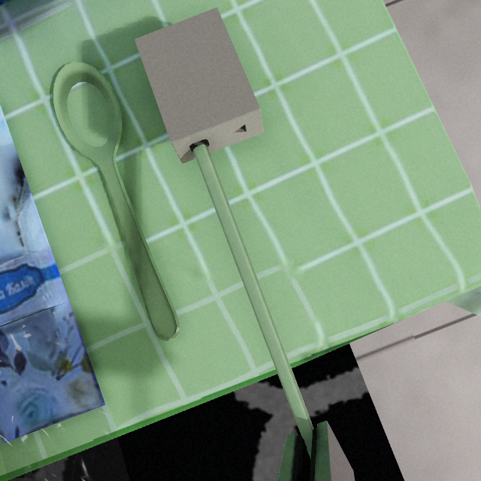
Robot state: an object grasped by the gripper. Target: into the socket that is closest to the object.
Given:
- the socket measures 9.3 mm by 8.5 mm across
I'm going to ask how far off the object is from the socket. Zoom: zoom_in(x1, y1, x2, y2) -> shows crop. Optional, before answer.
zoom_in(150, 110, 250, 210)
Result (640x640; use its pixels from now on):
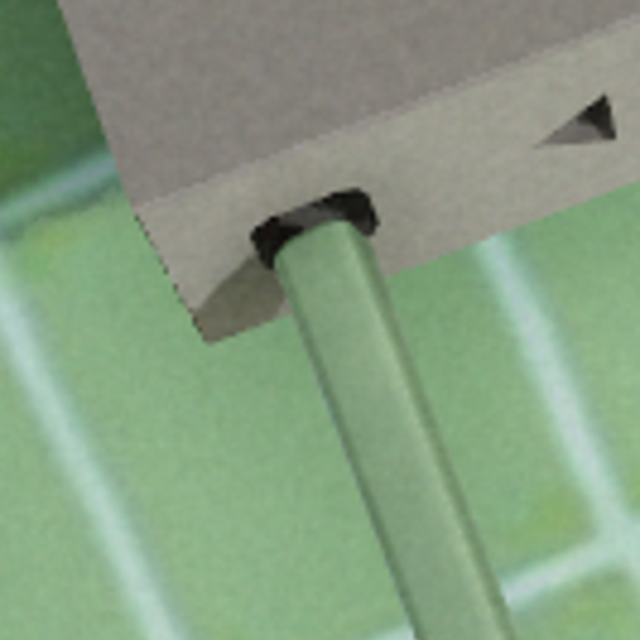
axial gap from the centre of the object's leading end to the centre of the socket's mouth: 1.2 mm
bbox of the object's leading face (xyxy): [262, 205, 373, 280]
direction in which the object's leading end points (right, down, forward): [-0.34, -0.88, 0.35]
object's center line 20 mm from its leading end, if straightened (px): (405, 477)

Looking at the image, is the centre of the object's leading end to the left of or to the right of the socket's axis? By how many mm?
left, 0.1 mm

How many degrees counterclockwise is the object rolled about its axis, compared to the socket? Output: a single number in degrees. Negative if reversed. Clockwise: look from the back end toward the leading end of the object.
13

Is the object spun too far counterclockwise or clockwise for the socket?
Counterclockwise
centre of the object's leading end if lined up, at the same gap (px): (320, 244)
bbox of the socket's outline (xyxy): [251, 188, 378, 272]
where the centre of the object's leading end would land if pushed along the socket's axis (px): (313, 229)

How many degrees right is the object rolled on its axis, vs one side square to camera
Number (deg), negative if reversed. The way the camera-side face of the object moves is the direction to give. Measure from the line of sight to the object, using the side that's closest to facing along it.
-14

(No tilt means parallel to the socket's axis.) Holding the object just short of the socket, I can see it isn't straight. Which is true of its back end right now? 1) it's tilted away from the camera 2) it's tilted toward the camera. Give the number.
2
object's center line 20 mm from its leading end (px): (404, 470)
